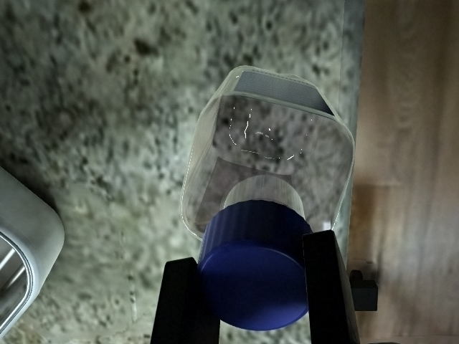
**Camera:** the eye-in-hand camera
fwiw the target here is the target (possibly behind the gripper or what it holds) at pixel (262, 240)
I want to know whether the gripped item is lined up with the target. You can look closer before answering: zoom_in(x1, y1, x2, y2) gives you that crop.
zoom_in(160, 144, 360, 344)
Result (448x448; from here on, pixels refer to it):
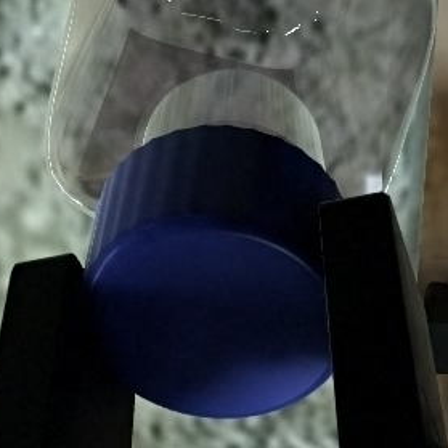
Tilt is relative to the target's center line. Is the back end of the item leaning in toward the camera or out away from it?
away
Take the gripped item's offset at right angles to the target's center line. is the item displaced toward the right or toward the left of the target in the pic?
toward the left
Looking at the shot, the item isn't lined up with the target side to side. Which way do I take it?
Right
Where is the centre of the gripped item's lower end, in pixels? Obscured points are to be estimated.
(221, 231)
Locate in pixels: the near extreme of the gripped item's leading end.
(224, 124)
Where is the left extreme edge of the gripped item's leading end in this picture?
(95, 223)
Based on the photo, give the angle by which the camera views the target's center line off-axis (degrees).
26°
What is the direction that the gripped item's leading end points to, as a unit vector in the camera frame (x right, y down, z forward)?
[0.10, -0.49, 0.86]
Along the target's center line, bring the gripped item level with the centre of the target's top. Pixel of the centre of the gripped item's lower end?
(222, 215)
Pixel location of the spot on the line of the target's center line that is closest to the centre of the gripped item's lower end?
(228, 232)
